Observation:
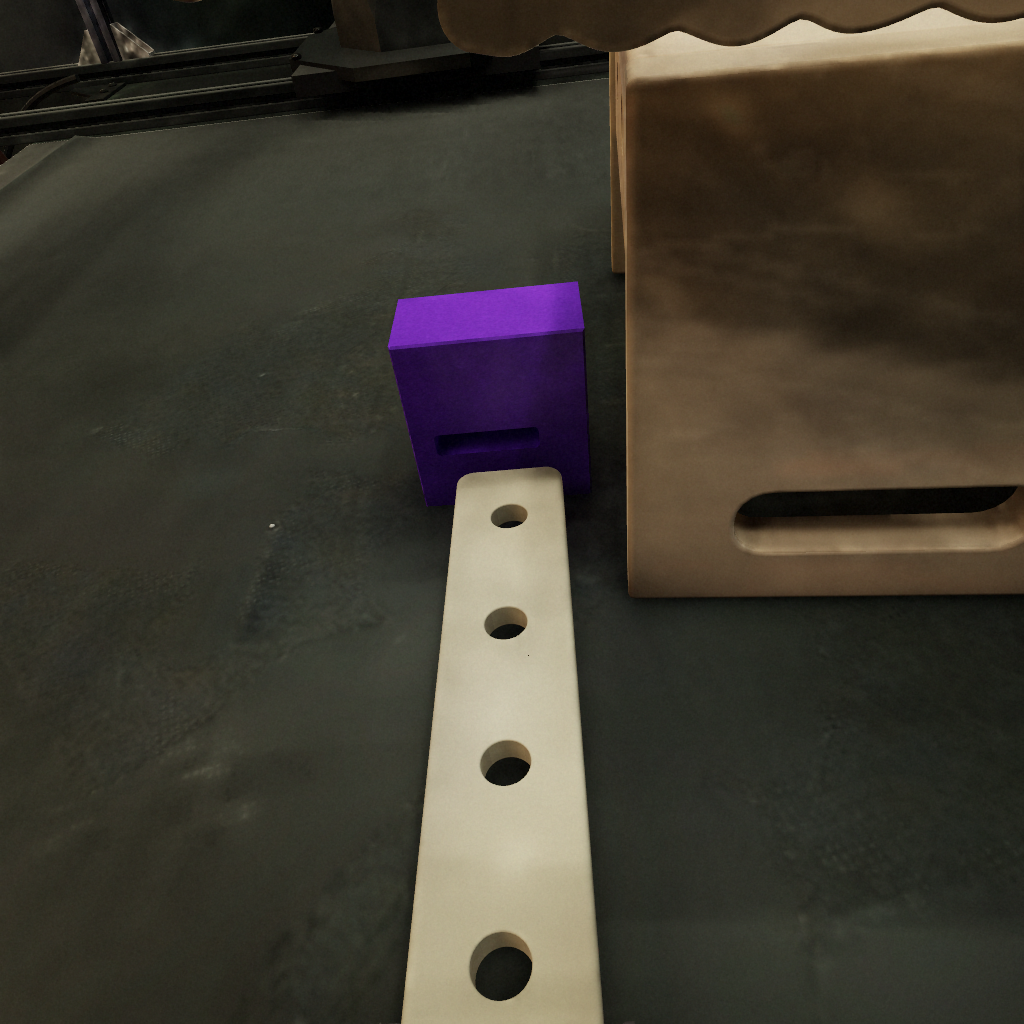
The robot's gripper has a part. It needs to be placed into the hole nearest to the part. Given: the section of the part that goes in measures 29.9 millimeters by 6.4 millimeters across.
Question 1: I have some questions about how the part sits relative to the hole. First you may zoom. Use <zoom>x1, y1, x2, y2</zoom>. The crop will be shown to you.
<zoom>250, 320, 810, 880</zoom>
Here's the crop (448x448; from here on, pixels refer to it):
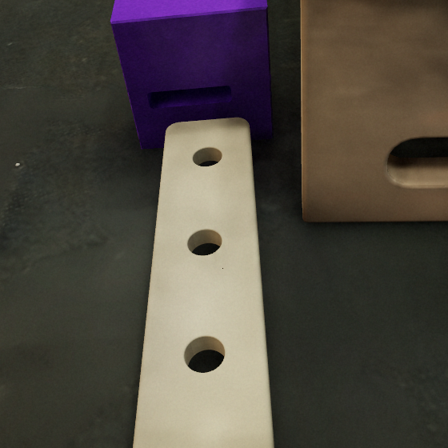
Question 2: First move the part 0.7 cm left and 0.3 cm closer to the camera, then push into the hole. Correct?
No. Tilt the part's tail end 3° farther from the camera, pivoting on its leading end. Then make that move, and push it straight in.
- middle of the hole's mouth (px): (189, 97)
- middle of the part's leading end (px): (207, 125)
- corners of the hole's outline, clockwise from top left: (146, 92), (230, 85), (232, 101), (150, 108)
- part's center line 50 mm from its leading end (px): (205, 226)
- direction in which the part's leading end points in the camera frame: [0.01, -0.64, 0.77]
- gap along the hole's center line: 1.2 cm
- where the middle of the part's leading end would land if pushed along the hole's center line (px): (207, 104)
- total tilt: 3°
